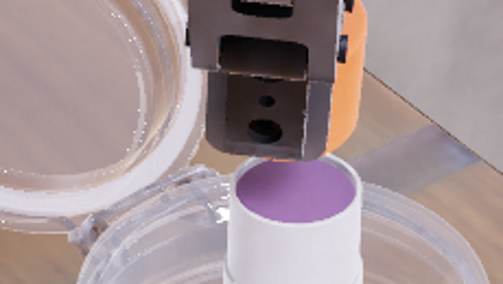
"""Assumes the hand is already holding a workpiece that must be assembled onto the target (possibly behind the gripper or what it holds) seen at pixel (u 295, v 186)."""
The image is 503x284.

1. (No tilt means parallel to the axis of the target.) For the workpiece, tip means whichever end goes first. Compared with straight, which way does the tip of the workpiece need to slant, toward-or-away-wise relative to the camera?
Toward the camera
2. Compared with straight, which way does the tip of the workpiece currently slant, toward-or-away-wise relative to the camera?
Away from the camera
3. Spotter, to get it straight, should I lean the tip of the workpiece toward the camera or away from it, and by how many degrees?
Toward the camera, 12°
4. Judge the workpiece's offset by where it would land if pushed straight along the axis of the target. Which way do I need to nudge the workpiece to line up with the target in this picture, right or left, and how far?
Right, 2.4 mm
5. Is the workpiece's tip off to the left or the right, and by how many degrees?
The left, 3°
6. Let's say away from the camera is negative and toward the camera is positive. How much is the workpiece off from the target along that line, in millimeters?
+2.2 mm
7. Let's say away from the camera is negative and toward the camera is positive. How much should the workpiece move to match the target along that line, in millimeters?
-2.2 mm
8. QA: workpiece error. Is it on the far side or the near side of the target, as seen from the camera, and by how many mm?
Near side, 2.2 mm
